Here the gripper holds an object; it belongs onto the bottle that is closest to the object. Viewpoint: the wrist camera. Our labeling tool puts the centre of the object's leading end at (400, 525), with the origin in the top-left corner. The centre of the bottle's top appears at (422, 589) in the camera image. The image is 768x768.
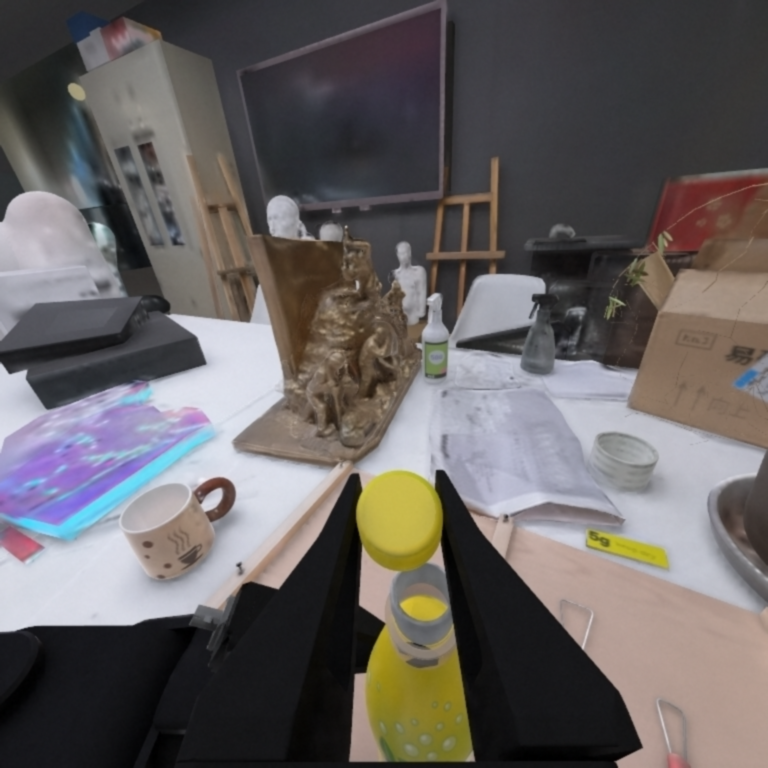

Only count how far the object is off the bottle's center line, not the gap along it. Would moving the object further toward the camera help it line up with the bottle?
Yes

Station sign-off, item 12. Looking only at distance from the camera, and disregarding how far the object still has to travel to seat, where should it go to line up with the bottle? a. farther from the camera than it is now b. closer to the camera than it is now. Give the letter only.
b

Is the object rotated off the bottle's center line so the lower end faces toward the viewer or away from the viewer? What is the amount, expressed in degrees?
21 deg away

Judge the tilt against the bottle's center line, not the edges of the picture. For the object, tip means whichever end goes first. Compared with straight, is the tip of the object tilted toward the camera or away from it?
The tip is tilted 21° away from the camera.

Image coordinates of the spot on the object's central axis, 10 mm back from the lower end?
(399, 516)

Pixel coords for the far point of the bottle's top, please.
(420, 559)

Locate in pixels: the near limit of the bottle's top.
(425, 626)

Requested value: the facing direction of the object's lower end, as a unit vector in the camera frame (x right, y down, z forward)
[0.07, 0.65, 0.76]

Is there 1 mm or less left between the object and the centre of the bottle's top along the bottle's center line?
No

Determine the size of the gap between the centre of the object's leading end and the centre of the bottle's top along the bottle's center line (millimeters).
27.4

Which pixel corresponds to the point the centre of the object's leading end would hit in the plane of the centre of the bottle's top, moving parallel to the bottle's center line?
(403, 569)

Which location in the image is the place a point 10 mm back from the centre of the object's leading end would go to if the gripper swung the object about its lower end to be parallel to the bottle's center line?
(399, 507)

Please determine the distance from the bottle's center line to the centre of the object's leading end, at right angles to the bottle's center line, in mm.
11.4

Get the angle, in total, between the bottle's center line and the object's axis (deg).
21
